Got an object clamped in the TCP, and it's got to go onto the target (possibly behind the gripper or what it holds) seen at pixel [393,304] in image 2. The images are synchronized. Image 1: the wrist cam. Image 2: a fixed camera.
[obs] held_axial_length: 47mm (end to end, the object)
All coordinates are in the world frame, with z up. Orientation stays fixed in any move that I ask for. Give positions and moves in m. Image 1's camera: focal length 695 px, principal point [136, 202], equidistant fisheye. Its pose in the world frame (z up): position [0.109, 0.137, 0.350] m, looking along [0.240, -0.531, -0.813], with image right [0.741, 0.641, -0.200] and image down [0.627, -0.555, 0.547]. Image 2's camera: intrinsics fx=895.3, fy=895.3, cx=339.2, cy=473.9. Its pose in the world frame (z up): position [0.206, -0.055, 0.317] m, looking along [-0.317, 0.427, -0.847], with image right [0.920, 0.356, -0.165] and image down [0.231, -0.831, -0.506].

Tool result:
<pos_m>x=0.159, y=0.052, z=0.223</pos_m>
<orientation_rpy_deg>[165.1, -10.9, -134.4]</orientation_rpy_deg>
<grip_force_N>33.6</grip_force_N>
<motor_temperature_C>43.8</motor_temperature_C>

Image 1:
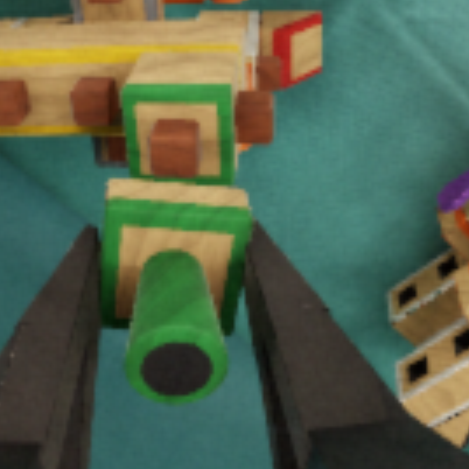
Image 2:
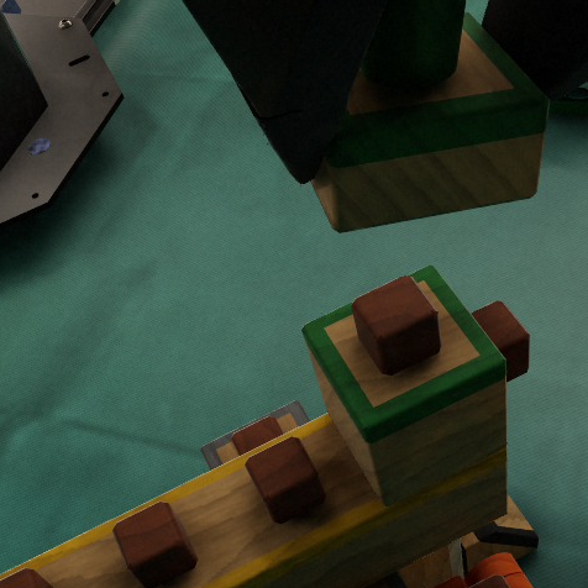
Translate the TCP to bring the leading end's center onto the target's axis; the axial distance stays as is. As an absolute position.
x=0.153, y=0.051, z=0.223

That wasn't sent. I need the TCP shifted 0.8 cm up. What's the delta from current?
x=0.000, y=0.000, z=0.008

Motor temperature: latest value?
43.8 C
